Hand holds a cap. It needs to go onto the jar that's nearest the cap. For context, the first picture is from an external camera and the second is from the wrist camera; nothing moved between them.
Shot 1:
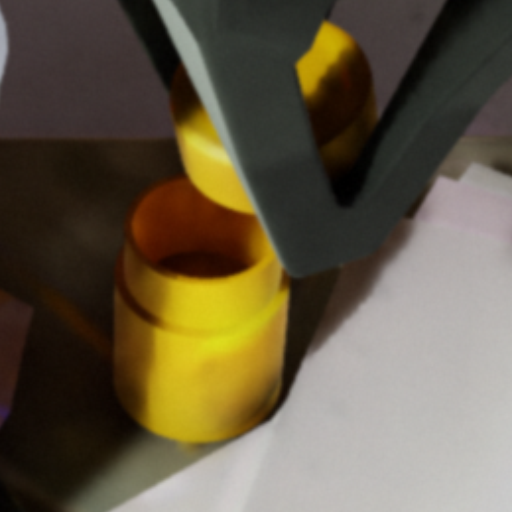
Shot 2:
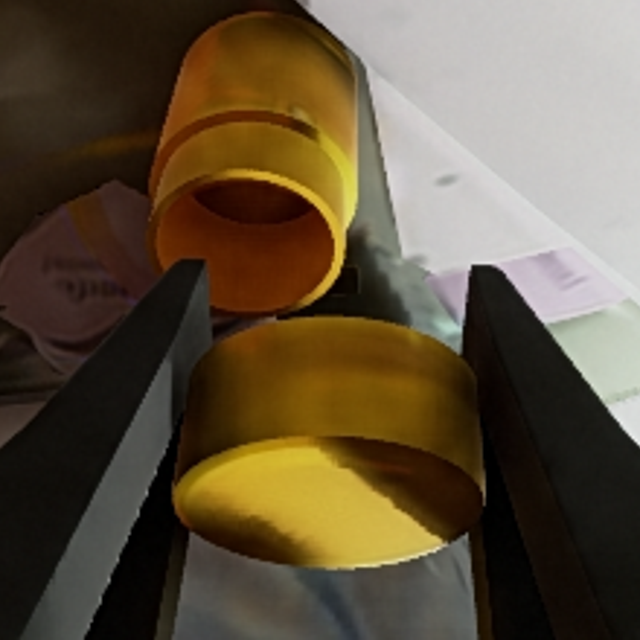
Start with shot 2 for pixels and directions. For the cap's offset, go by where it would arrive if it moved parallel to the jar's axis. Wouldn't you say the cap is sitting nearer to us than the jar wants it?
Yes
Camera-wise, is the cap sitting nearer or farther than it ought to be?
nearer
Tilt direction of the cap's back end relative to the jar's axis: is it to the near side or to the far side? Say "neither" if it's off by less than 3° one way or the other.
Far side
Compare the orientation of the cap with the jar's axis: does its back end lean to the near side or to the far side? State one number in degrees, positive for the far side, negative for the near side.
12
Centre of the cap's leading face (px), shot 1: (280, 137)
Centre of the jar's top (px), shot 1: (204, 226)
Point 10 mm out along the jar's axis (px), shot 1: (207, 179)
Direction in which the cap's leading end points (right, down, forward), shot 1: [0.12, 0.61, 0.79]
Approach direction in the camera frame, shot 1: [-0.06, 0.68, 0.73]
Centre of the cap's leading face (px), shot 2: (333, 395)
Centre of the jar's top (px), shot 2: (245, 248)
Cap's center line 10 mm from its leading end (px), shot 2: (329, 499)
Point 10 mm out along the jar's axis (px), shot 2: (236, 308)
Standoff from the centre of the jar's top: 26.3 mm
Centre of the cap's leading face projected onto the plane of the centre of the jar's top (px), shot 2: (339, 216)
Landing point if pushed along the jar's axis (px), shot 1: (270, 265)
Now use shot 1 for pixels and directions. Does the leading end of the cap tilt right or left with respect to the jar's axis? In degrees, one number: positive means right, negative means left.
11
